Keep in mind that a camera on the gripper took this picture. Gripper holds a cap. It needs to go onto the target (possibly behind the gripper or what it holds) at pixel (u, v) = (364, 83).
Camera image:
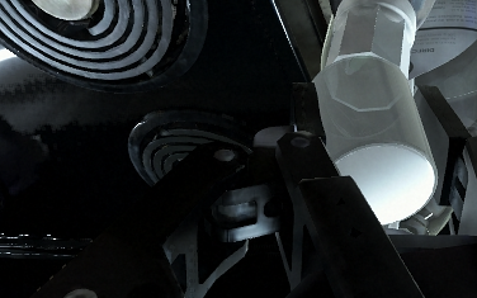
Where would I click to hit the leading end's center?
[358, 99]

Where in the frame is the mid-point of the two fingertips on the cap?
[360, 111]

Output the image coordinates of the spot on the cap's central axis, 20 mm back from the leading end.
[366, 138]

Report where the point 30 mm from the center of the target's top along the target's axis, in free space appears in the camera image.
[353, 147]

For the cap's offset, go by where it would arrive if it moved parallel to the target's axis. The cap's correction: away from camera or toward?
Away from the camera.

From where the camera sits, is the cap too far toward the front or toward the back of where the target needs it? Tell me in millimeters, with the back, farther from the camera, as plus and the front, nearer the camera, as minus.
-1 mm

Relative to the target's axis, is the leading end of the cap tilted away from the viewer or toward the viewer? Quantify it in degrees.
away, 10 deg

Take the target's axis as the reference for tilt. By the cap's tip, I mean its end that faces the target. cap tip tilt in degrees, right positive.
-14

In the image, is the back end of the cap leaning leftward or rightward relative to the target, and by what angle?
Rightward, 14°
